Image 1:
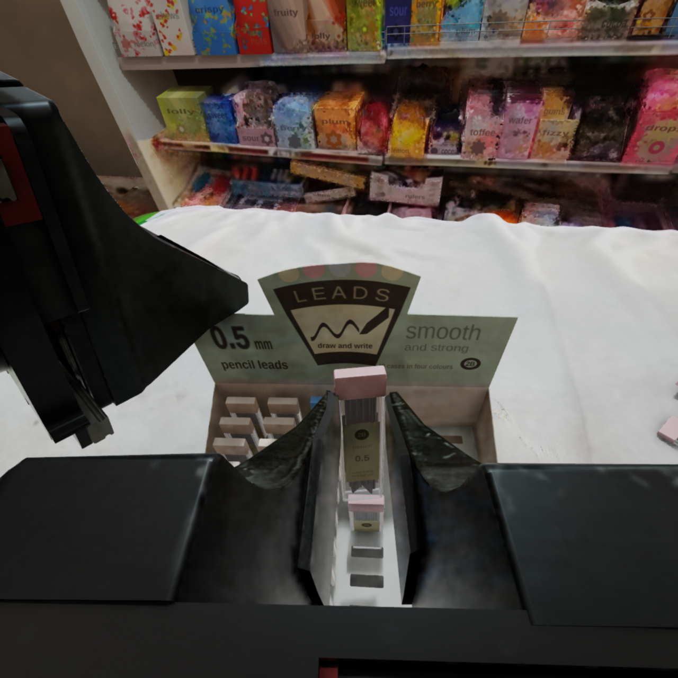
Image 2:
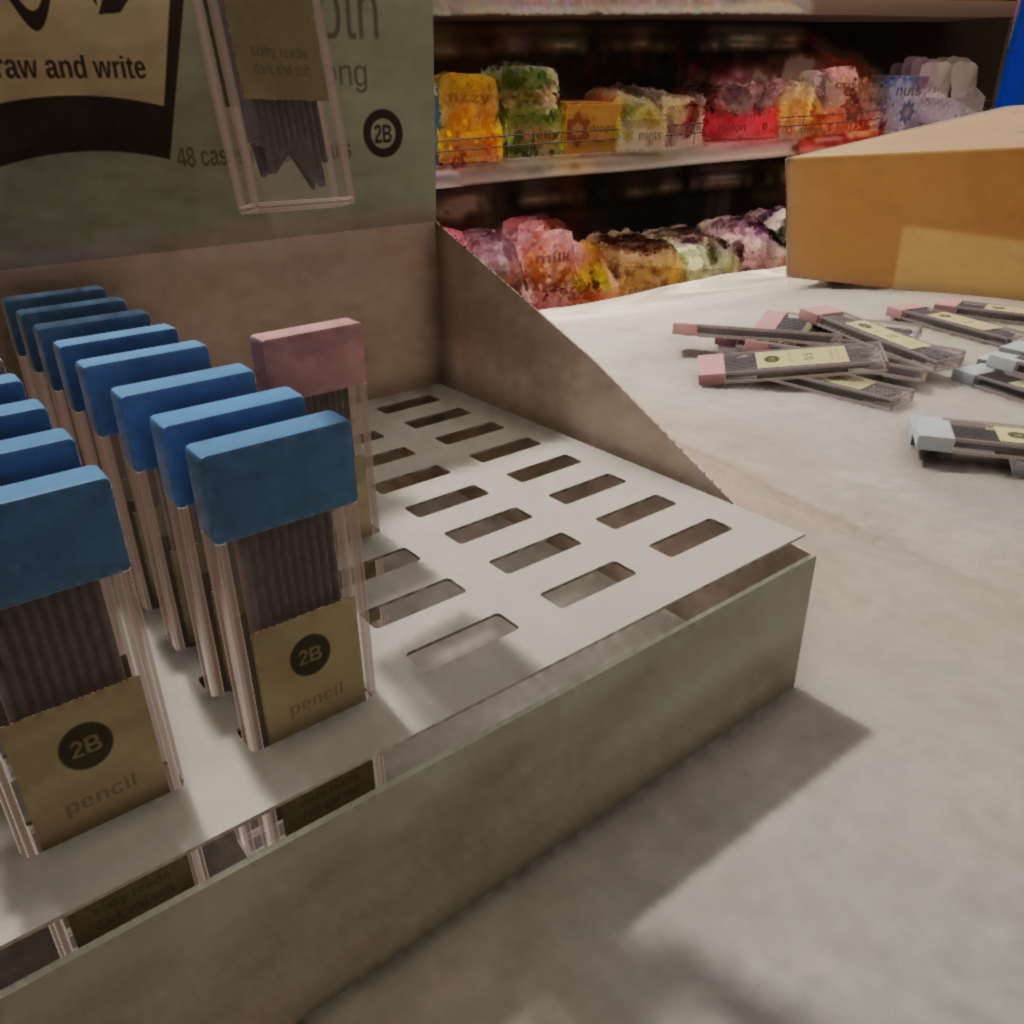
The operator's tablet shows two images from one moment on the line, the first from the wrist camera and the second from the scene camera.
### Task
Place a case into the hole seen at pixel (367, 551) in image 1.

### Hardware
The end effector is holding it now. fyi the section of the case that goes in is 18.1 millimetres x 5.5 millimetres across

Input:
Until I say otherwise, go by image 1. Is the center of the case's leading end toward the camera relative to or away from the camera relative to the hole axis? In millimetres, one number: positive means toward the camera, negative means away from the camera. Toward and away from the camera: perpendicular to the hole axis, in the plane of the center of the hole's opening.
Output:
-7.7
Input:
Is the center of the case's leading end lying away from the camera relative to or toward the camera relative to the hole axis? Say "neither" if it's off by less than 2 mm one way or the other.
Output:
Away
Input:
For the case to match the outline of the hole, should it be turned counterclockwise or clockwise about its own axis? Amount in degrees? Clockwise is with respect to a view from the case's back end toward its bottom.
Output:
9 deg clockwise
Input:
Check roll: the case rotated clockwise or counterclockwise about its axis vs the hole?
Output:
Counterclockwise
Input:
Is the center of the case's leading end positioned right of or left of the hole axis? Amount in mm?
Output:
1.5 mm left
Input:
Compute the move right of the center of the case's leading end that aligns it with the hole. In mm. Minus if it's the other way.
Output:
1.5
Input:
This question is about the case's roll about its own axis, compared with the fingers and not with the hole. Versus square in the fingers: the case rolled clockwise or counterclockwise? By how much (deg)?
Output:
7 deg counterclockwise
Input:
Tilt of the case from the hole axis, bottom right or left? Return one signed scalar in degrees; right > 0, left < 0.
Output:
-1
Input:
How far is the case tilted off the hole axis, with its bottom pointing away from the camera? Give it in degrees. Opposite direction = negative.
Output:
-12
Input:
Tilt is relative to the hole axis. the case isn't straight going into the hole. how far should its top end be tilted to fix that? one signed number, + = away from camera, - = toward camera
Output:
-12°
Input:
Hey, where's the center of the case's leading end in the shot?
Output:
[362, 495]
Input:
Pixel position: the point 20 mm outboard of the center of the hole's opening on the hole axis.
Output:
[366, 540]
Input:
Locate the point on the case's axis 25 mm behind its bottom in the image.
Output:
[361, 459]
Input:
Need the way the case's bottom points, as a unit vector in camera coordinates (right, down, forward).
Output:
[0.04, 0.81, 0.58]
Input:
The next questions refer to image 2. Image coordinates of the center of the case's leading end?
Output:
[299, 209]
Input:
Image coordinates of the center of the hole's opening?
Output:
[370, 568]
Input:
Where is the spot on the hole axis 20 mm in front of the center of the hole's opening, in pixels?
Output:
[360, 464]
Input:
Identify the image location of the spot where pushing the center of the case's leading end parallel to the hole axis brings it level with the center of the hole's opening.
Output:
[340, 555]
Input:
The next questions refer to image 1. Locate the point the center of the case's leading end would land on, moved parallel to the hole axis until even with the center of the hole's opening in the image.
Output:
[364, 537]
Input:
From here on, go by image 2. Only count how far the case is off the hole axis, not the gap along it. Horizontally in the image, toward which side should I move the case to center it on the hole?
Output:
The right.
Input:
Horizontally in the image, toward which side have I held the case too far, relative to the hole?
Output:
The left.
